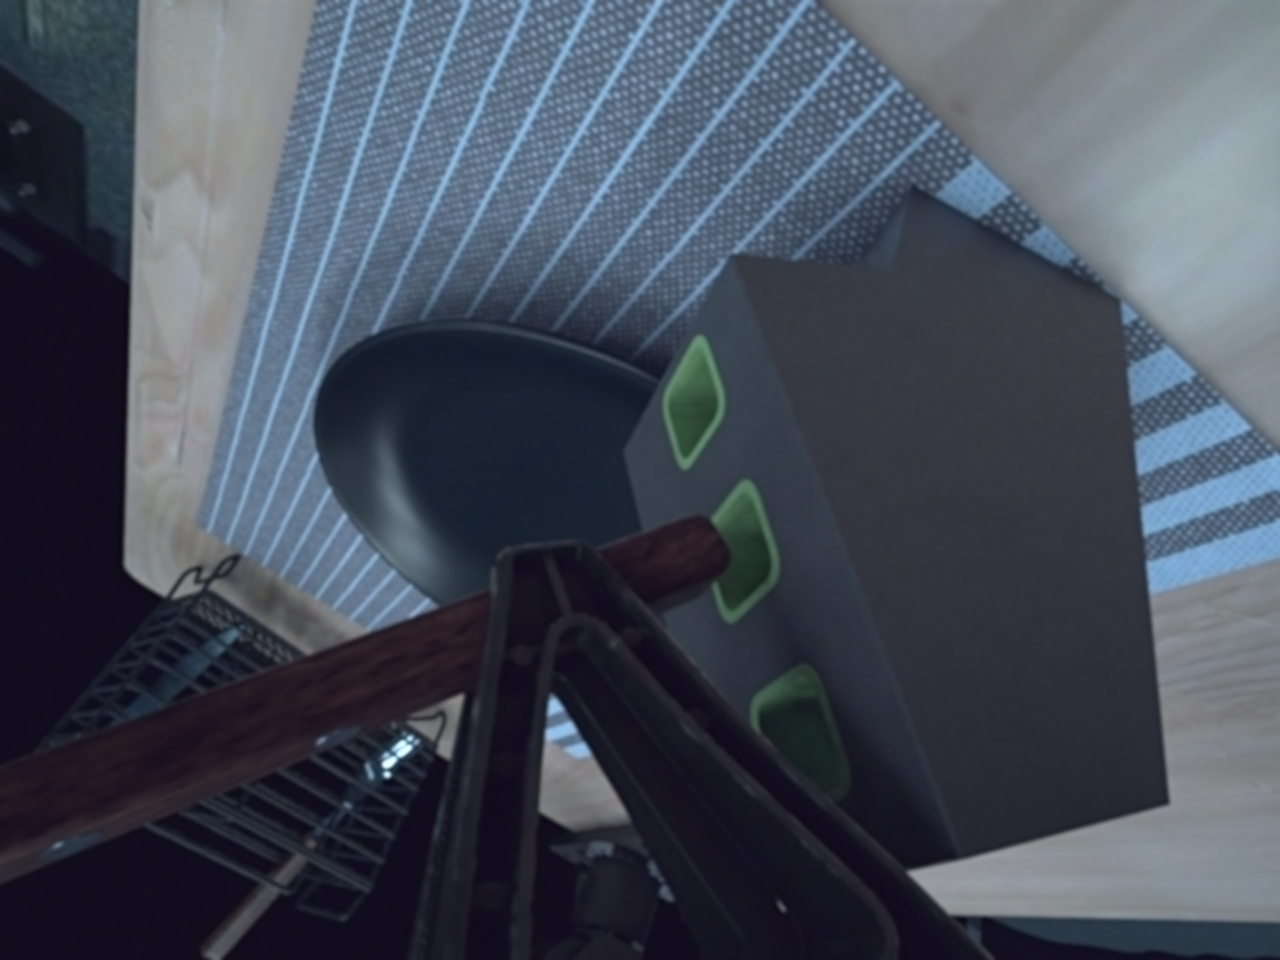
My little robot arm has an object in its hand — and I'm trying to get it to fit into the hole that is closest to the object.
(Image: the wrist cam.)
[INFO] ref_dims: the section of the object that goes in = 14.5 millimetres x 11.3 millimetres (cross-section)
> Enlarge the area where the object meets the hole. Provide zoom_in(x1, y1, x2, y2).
zoom_in(550, 320, 910, 680)
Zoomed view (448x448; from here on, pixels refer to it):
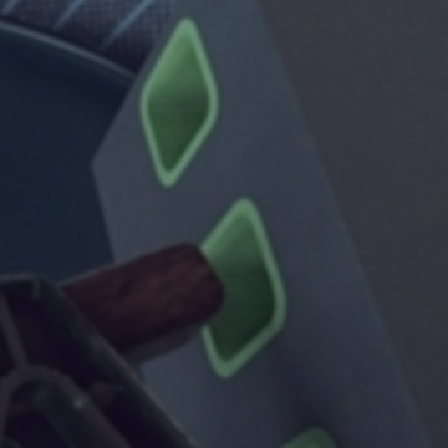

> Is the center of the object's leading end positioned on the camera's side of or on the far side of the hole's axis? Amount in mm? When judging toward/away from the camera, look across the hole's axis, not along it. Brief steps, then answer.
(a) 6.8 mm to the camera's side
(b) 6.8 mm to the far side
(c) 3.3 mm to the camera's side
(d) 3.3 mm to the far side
Leading end at (195, 289), hole at (233, 290)
Gap along the axis ≈ 9.6 mm
Pushed straight in, it lands at (256, 285)
Its miss has a component of 24.1 px towards the camera
Scale that way ≈ 3.54 px/mm
Offset = 24.1 / 3.54 = 6.8 mm
So: a

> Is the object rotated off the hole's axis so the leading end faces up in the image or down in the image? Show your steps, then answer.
Leading end at (195, 289)
10 mm back along its center line: (136, 312)
If it were straight, that would be at (128, 292)
The difference has a component of 19.7 px down in the image
At about 7.67 px/mm, that's 19.7 / 7.67 = 2.6 mm
Its tail end leans asin(2.6 / 10) = 15° that way, so its leading end points up in the image
So: up

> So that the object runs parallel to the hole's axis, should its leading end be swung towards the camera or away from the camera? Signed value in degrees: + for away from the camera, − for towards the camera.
-8

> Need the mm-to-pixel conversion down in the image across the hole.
6.9

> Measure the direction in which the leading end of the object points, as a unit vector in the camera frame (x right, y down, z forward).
[0.82, -0.25, 0.52]

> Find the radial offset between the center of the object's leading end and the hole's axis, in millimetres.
6.8 mm
